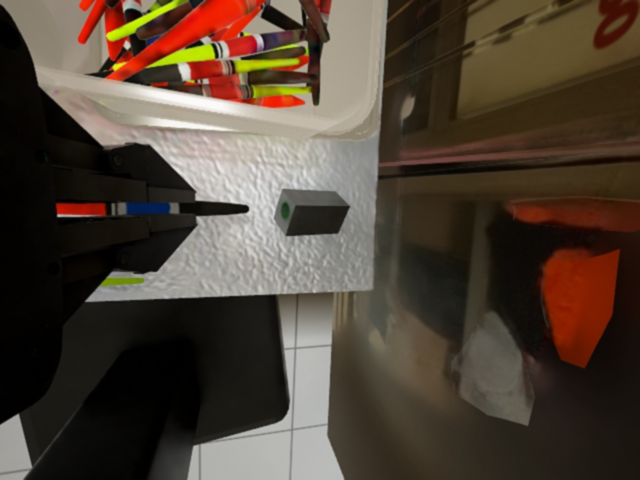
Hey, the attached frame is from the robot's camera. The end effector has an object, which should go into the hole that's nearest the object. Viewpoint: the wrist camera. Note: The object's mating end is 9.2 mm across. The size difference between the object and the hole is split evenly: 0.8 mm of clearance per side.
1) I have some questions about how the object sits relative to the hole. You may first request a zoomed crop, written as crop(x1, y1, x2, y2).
crop(170, 130, 310, 270)
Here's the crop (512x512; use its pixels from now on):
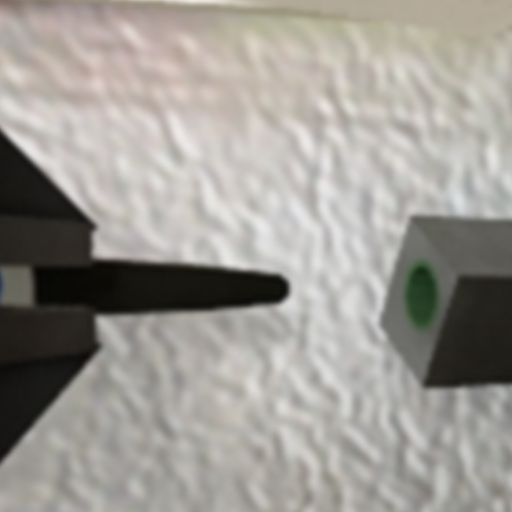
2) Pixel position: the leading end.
[285, 288]
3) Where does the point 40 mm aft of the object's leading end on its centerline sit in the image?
[40, 286]
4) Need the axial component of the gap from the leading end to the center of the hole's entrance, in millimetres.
24.3 mm
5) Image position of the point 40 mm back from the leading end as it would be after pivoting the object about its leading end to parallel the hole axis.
[35, 287]
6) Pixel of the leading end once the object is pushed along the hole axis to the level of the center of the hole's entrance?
[410, 289]
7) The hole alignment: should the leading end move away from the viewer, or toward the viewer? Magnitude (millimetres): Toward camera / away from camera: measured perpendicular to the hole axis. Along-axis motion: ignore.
toward, 4.1 mm
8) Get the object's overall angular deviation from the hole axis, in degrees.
4 degrees
